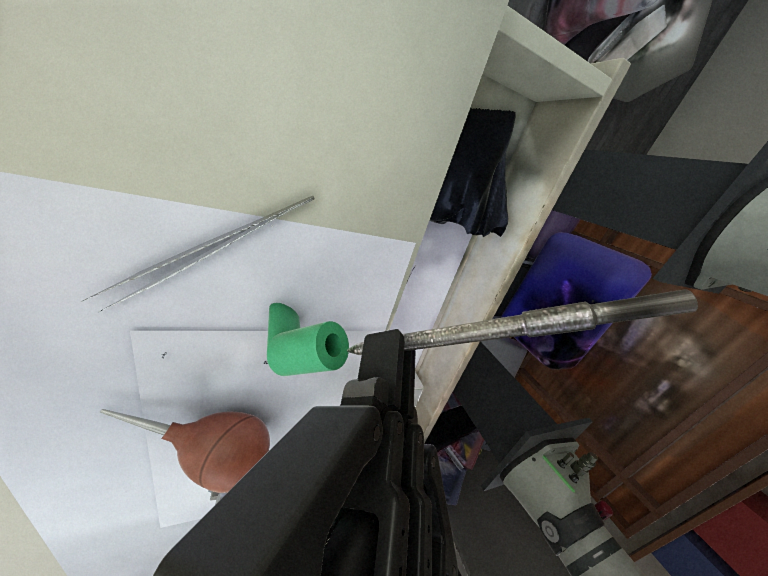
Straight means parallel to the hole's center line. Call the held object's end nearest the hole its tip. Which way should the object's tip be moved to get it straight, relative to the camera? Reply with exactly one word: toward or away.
away

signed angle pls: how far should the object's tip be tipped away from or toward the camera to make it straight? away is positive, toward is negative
+5°

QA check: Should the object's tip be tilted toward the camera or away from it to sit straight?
The tip should be tilted 5° away from the camera.

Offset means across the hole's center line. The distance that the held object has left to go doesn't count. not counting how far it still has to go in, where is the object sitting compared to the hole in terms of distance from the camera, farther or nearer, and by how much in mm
farther, 2 mm

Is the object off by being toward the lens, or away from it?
Away from the lens, 2 mm.

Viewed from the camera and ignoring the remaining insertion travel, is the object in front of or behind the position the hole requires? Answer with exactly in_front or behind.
behind

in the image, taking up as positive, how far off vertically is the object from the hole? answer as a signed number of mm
-5 mm

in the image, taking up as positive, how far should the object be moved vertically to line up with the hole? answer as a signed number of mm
+5 mm

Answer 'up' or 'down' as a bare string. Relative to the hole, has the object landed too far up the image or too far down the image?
down
